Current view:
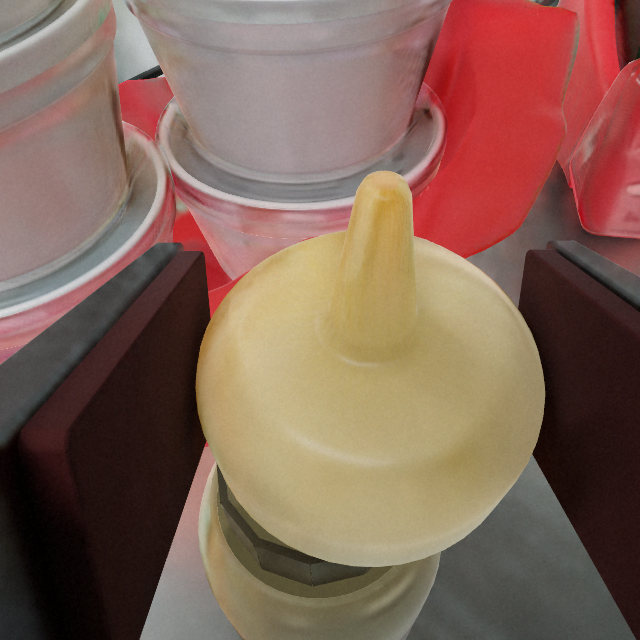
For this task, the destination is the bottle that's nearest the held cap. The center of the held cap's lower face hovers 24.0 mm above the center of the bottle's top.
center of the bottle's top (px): x=316, y=456
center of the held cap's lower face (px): x=363, y=406
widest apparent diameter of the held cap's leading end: 306 px
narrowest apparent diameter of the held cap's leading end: 280 px
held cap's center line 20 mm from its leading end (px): x=370, y=328
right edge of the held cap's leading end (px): x=515, y=406
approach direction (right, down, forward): [0.03, 0.64, 0.77]
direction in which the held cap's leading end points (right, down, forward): [0.02, 0.56, 0.83]
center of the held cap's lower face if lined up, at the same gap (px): x=311, y=382
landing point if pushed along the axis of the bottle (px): x=358, y=477
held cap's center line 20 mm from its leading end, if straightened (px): x=369, y=315
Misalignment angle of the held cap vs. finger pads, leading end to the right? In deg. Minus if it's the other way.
1
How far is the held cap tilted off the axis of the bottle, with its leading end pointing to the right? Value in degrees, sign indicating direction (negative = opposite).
0
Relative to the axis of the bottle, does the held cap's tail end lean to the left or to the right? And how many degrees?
0°
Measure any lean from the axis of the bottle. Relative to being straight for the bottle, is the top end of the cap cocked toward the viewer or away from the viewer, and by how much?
Toward the viewer, 5°
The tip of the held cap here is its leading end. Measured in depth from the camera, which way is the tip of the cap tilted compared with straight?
Away from the camera
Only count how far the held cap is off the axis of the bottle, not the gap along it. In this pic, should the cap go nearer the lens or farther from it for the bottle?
Farther
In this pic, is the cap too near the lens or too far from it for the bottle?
Too near
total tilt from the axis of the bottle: 5°
